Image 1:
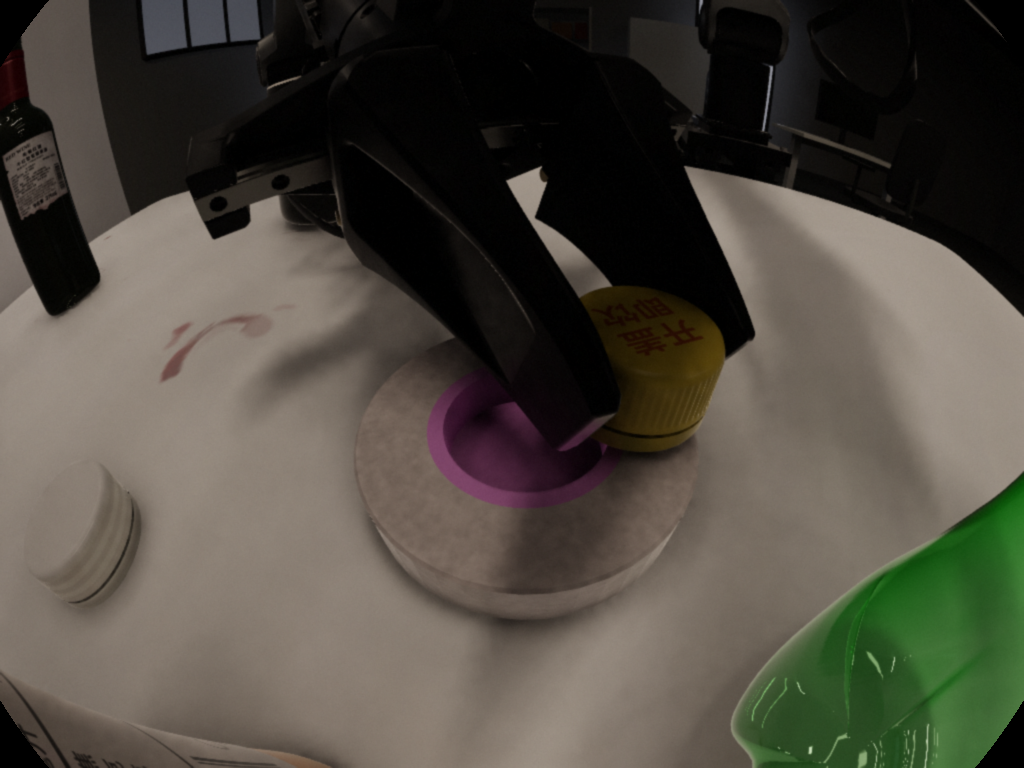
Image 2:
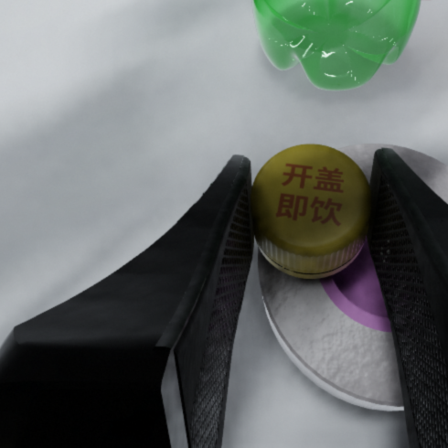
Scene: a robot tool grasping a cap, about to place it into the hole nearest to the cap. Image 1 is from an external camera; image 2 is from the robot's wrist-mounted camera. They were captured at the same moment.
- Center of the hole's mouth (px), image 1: [526, 422]
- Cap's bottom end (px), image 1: [631, 392]
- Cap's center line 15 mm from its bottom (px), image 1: [646, 331]
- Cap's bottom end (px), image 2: [310, 221]
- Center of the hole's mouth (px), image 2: [386, 251]
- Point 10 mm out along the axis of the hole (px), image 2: [392, 238]
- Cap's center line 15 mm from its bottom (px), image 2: [311, 196]
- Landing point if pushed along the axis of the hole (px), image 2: [309, 226]
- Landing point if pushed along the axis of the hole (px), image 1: [628, 405]
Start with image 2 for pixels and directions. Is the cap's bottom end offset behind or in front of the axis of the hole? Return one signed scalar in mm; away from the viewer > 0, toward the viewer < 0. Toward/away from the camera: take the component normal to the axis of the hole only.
0.7
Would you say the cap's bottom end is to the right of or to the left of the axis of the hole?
Left
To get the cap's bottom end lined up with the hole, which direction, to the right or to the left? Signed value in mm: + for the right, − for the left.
21.6
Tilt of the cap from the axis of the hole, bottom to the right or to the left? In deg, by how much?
Right, 1°
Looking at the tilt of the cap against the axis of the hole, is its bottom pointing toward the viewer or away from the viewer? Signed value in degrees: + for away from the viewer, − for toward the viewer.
-1
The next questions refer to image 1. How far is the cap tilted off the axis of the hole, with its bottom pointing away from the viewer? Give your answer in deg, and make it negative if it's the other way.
0
